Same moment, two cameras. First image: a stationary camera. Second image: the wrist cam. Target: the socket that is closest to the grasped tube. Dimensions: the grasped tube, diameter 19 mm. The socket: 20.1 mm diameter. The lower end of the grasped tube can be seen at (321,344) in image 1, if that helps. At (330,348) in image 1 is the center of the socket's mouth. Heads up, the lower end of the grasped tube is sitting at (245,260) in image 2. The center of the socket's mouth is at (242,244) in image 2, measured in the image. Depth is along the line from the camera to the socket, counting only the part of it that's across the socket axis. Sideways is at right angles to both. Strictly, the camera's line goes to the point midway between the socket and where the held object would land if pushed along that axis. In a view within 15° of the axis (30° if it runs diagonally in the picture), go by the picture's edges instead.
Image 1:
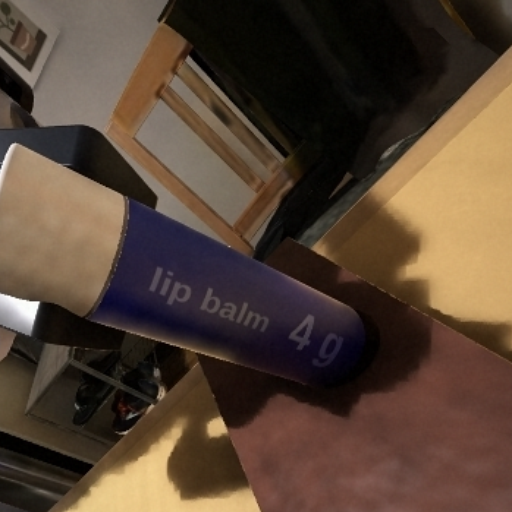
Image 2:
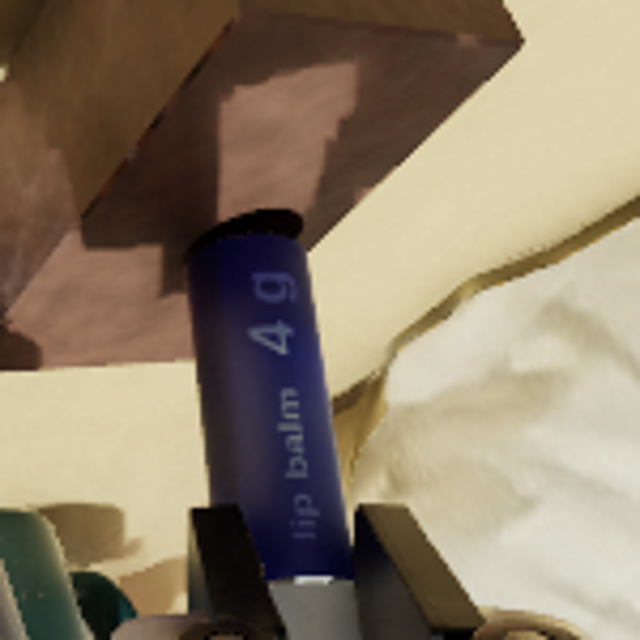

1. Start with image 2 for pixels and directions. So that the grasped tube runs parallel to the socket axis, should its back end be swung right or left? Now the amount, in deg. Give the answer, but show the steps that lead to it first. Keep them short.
Leading end at (245,260)
50 mm back along its center line: (285,578)
If it were straight, that would be at (370,562)
The difference has a component of 83.5 px left
At about 7.26 px/mm, that's 83.5 / 7.26 = 11.5 mm
Its back end leans asin(11.5 / 50) = 13° that way, so its leading end points right
Final answer: 13° right
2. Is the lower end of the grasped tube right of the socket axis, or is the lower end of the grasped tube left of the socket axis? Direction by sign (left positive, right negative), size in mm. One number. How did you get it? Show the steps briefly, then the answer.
Leading end at (245,260), socket at (242,244)
Gap along the axis ≈ 2.9 mm
Pushed straight in, it lands at (239,245)
Its miss has a component of 3.3 px left
Scale that way ≈ 6.48 px/mm
Offset = 3.3 / 6.48 = 0.5 mm
Final answer: 0.5
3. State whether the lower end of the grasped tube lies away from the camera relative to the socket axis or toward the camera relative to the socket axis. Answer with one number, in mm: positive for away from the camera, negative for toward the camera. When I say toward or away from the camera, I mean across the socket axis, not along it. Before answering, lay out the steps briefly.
Image 2: leading end at (245,260), socket at (242,244)
Image 1: leading end at (321,344), socket at (330,348)
Let g be the gap along the axis, d the offset away from image 2's camera, and s the offset to the right in image 2
s ≈ -0.5 mm
In image 2 it looks 2.5 mm out along the axis: 0.9 g + 0.43 d = 2.5
In image 1 it looks 1.8 mm out along the axis: 0.67 g - 0.55 d + 0.49 s = 1.8
Solving: g = 2.9 mm, d = -0.2 mm
Final answer: -0.2
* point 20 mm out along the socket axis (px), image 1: (274,301)
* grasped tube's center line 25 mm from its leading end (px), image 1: (236,310)
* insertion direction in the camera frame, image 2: [-0.28, -0.87, 0.41]
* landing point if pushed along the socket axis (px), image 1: (328,350)
